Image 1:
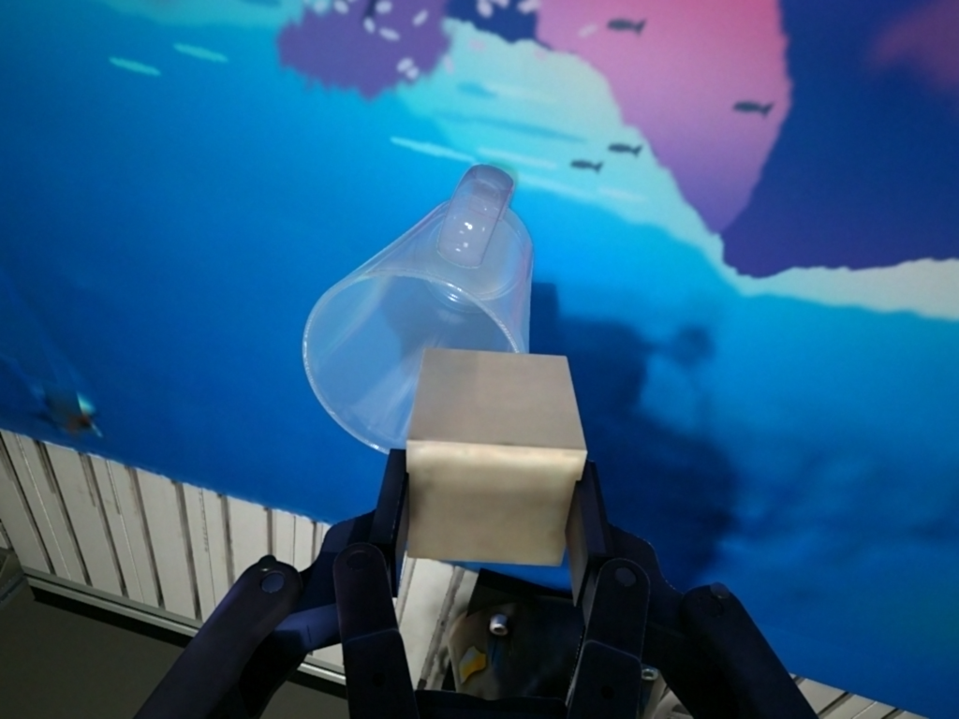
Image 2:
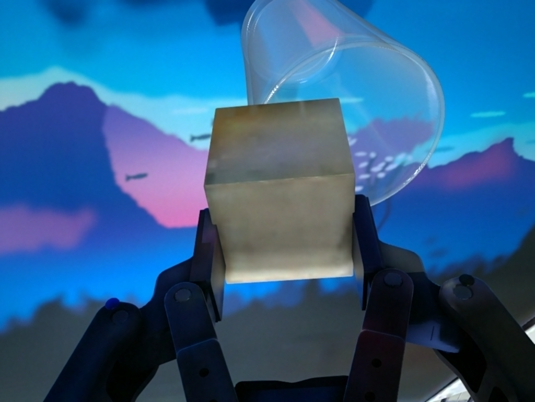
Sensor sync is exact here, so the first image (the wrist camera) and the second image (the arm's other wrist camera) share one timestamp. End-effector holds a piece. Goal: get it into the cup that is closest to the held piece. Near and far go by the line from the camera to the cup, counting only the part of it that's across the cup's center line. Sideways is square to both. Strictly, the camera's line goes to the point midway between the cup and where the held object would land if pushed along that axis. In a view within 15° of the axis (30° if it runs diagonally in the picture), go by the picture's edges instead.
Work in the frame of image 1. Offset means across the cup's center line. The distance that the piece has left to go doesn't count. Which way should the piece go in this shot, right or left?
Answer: It should go left.

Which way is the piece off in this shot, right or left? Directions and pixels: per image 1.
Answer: It's off to the right.

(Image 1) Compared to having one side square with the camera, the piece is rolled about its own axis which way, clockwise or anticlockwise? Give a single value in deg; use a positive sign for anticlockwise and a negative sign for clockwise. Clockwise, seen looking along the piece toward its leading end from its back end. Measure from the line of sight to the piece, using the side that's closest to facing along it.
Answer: -4

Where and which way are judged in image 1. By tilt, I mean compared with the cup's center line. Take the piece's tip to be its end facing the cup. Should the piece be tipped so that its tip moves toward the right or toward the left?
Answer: Its tip should move toward the right.

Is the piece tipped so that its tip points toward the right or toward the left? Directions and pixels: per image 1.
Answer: Its tip points toward the left.

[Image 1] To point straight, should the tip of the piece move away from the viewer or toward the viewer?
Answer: toward

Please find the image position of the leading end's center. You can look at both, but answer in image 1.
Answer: (490, 407)

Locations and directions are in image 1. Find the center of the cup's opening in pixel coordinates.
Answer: (411, 378)

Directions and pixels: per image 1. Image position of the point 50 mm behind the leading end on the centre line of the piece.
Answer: (490, 510)

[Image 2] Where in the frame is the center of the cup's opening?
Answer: (349, 139)

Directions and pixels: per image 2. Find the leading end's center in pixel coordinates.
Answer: (281, 153)

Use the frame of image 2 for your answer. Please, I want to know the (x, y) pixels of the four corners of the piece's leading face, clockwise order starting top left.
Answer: (215, 107), (339, 96), (339, 193), (232, 201)

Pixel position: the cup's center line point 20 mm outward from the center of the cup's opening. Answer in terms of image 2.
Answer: (363, 164)

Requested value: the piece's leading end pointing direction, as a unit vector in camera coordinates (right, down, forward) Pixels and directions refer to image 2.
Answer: [0.00, -0.65, 0.76]

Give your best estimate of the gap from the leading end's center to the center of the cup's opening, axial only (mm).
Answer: 6 mm

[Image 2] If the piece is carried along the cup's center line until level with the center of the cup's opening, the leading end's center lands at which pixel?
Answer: (279, 146)

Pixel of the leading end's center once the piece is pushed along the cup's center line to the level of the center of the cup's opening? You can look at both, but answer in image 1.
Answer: (493, 398)

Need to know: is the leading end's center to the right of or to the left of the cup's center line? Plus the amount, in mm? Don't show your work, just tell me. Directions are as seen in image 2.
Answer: left, 30 mm
